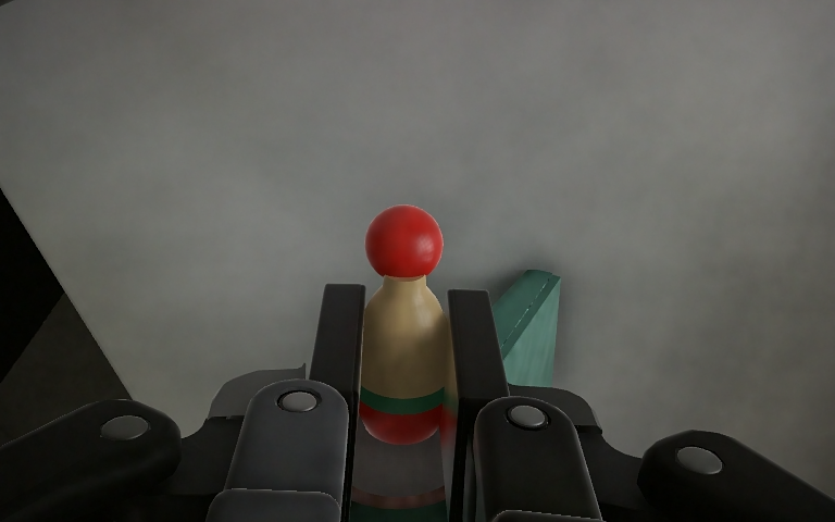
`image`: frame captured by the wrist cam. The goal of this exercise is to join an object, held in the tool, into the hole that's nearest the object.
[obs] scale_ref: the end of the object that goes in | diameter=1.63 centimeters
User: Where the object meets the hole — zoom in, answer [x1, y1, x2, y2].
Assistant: [150, 22, 650, 522]
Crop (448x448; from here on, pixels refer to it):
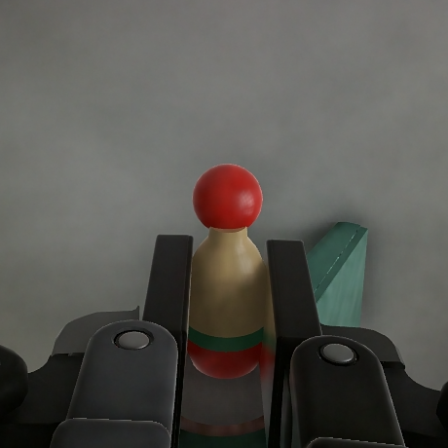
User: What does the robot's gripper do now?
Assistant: Shift the object 0.0061 m toward the camera. Then guide it straight in.
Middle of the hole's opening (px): [222, 382]
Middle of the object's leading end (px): [225, 360]
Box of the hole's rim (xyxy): [161, 345, 284, 425]
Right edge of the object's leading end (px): [260, 360]
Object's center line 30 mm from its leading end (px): [228, 218]
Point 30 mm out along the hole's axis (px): [220, 237]
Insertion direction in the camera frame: [0.00, 0.89, 0.46]
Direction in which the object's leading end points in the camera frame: [-0.03, 0.89, 0.46]
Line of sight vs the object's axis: 52°
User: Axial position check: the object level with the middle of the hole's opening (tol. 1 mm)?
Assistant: Yes
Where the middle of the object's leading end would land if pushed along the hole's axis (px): [225, 361]
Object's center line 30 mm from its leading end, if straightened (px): [223, 218]
